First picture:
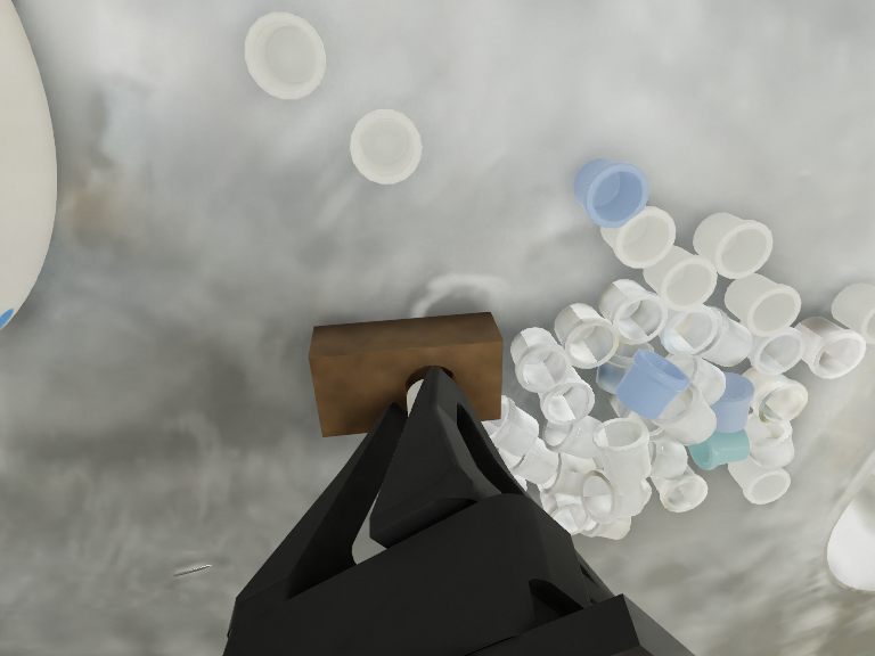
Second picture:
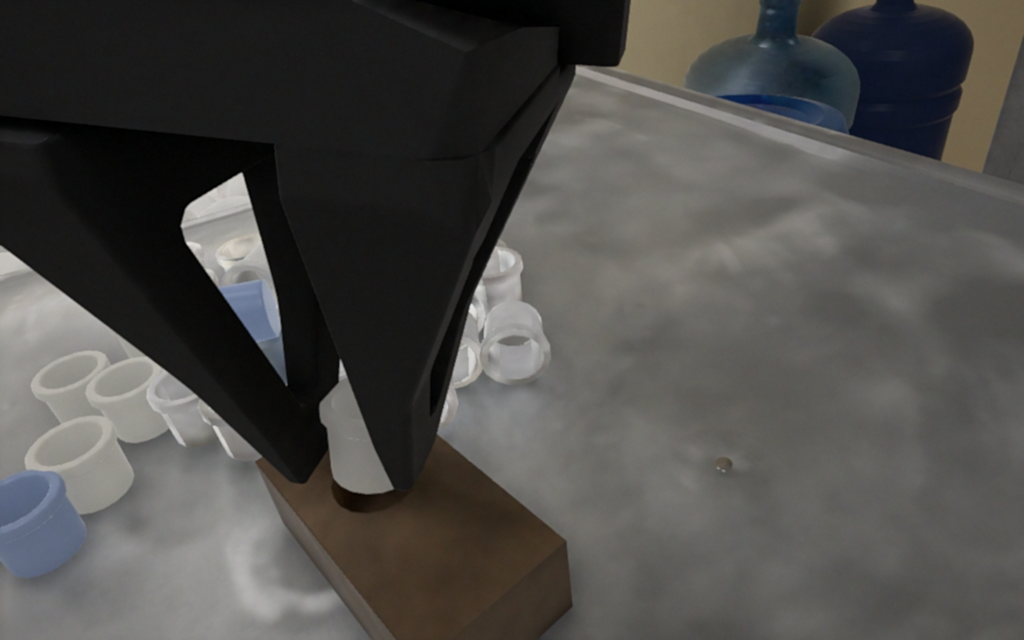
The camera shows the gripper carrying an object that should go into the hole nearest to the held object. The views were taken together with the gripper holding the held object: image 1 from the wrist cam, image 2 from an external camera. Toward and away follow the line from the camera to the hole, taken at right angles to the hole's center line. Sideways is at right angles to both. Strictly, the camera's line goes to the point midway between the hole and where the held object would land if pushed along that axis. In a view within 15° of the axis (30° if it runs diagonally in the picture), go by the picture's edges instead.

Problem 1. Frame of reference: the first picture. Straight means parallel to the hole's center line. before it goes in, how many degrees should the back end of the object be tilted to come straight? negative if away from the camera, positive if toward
+13°
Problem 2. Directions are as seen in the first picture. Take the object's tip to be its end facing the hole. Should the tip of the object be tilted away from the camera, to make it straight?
Yes
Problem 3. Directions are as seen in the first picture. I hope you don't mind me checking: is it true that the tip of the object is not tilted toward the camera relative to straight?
No
